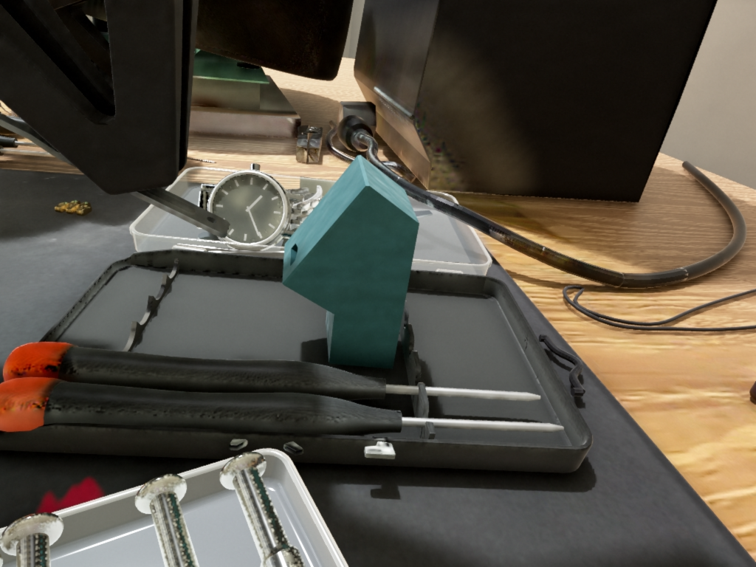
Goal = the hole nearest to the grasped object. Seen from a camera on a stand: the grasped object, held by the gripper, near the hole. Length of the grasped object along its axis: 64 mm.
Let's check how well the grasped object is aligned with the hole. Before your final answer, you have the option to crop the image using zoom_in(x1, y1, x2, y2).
zoom_in(120, 110, 340, 330)
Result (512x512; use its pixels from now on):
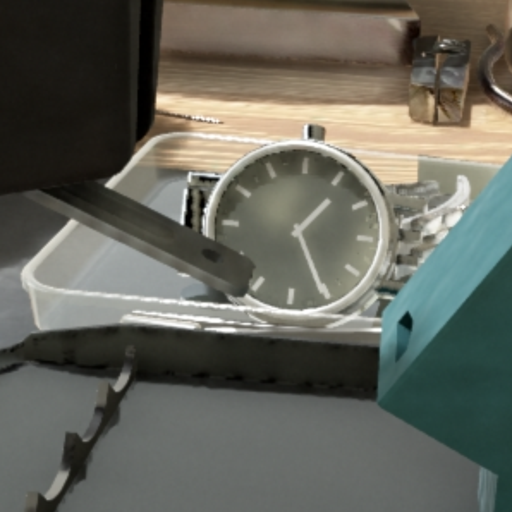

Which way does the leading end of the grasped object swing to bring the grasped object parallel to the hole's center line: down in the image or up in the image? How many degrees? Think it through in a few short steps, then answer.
Leading end at (250, 280)
10 mm back along its center line: (152, 232)
If it were straight, that would be at (157, 224)
The difference has a component of 9.6 px down in the image
At about 10.5 px/mm, that's 9.6 / 10.5 = 0.9 mm
Its rear end leans asin(0.9 / 10) = 5° that way, so its leading end points up in the image
So: down, 5 deg

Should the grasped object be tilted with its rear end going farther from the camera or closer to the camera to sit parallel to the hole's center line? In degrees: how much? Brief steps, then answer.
Leading end at (250, 280)
10 mm back along its center line: (152, 232)
If it were straight, that would be at (157, 224)
The difference has a component of 0.5 px farther from the camera
At about 0.79 px/mm, that's 0.5 / 0.79 = 0.6 mm
Its rear end leans asin(0.6 / 10) = 3° that way, so its leading end points closer to the camera
So: closer, 3 deg

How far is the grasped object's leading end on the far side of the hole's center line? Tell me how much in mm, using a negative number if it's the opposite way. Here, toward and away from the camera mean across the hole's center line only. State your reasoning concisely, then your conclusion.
Leading end at (250, 280), hole at (404, 332)
Gap along the axis ≈ 14.9 mm
Pushed straight in, it lands at (376, 356)
Its miss has a component of 11.4 px farther from the camera
Scale that way ≈ 2.7 px/mm
Offset = 11.4 / 2.7 = 4.2 mm
So: 4.2

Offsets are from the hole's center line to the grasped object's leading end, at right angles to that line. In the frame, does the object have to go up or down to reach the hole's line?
It has to go up in the frame.

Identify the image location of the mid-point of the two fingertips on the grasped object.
(67, 166)

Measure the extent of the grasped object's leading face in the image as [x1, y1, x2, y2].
[242, 260, 257, 301]

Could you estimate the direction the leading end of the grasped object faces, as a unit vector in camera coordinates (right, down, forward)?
[0.82, 0.42, 0.39]

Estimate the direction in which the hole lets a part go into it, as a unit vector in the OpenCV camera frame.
[0.75, 0.49, 0.44]

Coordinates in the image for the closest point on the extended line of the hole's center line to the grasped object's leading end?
(276, 252)

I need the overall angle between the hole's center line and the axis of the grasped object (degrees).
6 deg
